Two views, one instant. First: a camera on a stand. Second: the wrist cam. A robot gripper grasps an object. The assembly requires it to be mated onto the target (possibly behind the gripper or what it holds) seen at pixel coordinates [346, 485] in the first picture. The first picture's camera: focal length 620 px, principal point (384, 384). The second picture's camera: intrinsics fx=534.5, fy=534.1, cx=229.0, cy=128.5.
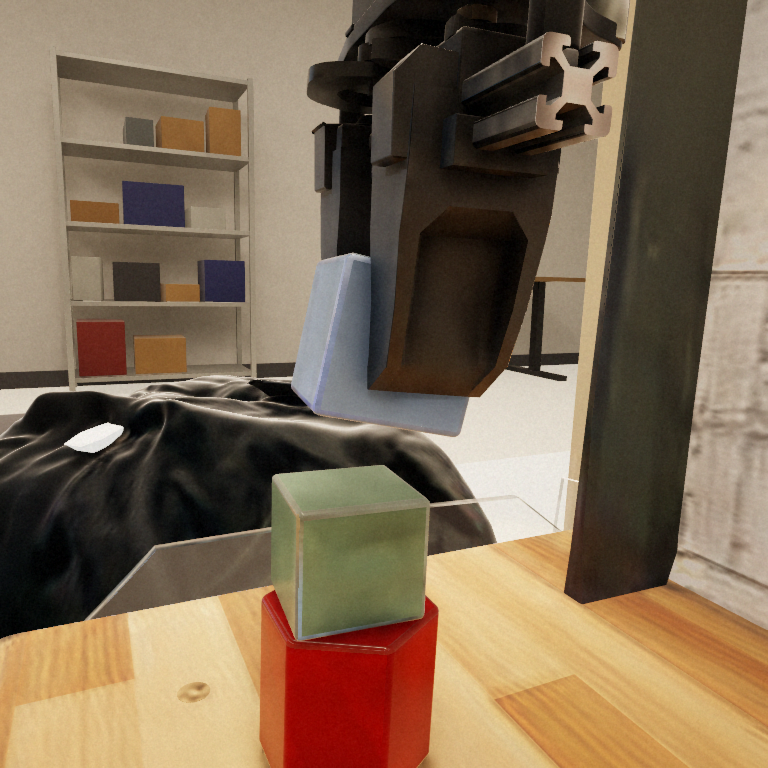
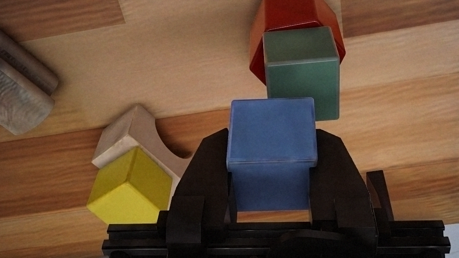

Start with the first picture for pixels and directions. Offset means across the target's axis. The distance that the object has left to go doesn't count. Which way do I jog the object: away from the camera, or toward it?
away
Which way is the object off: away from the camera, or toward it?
toward
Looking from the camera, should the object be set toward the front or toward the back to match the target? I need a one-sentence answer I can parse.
It should be set toward the back.
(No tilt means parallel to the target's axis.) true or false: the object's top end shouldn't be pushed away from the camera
true
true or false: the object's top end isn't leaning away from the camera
false
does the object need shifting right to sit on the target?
no
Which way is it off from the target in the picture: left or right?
Right
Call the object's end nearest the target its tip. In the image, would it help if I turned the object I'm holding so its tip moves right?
Yes
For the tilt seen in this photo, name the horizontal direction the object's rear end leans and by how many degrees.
Right, 11°
